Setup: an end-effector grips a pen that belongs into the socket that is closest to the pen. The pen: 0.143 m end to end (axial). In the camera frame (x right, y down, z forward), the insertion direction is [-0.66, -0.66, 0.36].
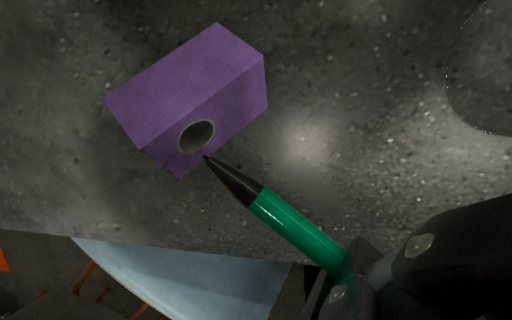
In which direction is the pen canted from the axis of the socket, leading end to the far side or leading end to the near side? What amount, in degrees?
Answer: Near side, 17 degrees
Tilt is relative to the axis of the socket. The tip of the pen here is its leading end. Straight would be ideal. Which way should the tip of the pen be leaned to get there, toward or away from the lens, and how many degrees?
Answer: Away from the lens, 17°
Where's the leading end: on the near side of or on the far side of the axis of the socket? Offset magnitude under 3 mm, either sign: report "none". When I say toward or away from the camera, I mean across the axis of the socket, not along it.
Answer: none
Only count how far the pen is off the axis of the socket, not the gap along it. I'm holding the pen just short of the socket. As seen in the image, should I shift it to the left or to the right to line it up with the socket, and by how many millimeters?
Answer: To the right, 2.9 mm
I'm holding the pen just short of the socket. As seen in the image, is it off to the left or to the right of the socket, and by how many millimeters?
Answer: To the left, 2.9 mm
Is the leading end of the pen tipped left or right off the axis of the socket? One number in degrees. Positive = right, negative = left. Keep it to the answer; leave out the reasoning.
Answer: -10
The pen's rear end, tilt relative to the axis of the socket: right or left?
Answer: Right
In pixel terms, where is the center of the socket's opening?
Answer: [196, 136]
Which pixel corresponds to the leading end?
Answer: [203, 155]
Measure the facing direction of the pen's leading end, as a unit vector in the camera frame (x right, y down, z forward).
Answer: [-0.79, -0.61, 0.04]
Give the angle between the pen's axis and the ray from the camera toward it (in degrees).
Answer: 76 degrees
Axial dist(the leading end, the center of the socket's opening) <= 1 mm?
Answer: No
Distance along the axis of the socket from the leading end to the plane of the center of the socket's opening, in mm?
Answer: 8.0 mm
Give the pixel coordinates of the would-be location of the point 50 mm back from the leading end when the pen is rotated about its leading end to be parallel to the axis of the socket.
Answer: [305, 272]
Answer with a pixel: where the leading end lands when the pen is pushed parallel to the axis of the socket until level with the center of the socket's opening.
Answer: [191, 142]
